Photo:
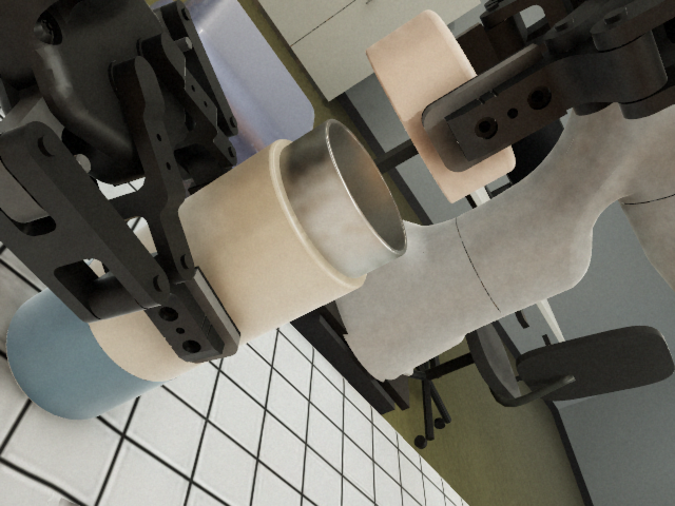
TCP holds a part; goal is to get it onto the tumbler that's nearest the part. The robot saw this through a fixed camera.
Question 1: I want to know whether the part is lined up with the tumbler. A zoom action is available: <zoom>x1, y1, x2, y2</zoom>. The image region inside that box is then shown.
<zoom>200, 0, 550, 350</zoom>
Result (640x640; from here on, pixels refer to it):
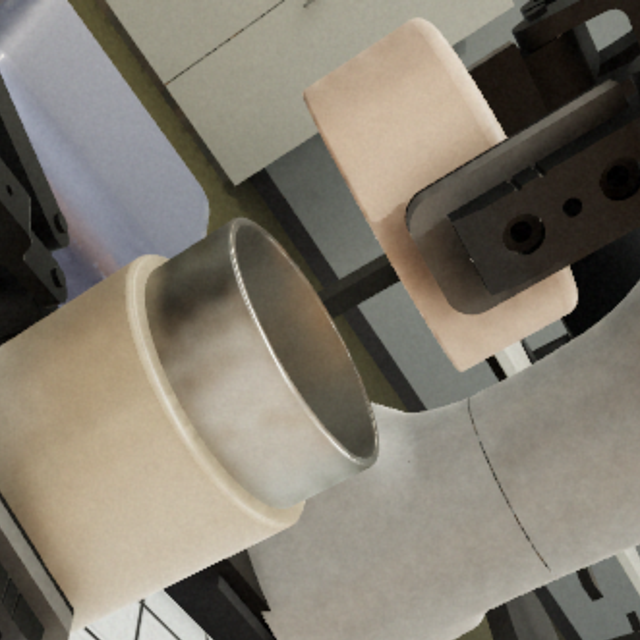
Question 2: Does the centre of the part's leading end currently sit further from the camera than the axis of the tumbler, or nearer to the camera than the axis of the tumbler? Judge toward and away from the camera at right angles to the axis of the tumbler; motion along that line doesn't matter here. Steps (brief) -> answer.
Leading end at [383, 234], tumbler at [310, 340]
Gap along the axis ≈ 21.2 mm
Pushed straight on, it lands at [293, 287]
Its miss has a component of 11.2 px further from the camera
Scale that way ≈ 1.15 px/mm
Offset = 11.2 / 1.15 = 9.7 mm
Answer: Further
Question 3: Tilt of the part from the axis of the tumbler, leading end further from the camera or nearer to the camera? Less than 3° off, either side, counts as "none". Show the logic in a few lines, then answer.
If it were straight, the part would be seen about 83° from end-on
It's seen about 88° from end-on
Its back end leans 88 - 83 = 5° further from the camera, so its leading end points nearer to the camera
Answer: Nearer
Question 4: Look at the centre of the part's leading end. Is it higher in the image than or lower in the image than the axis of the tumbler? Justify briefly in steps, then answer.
Leading end at [383, 234], tumbler at [310, 340]
Gap along the axis ≈ 21.2 mm
Pushed straight on, it lands at [293, 287]
Its miss has a component of 53.9 px toward the top of the picture
Scale that way ≈ 4.91 px/mm
Offset = 53.9 / 4.91 = 11.0 mm
Answer: Higher
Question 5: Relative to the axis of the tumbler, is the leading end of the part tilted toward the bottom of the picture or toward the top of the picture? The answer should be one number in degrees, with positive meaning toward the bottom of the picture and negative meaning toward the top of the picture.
1
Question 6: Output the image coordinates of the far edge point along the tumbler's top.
[334, 322]
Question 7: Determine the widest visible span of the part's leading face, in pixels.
322 px
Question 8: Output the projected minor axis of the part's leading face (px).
14 px
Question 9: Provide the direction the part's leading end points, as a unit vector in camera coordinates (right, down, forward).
[-0.84, 0.47, 0.26]
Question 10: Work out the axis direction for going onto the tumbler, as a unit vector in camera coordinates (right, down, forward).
[-0.83, 0.44, 0.35]
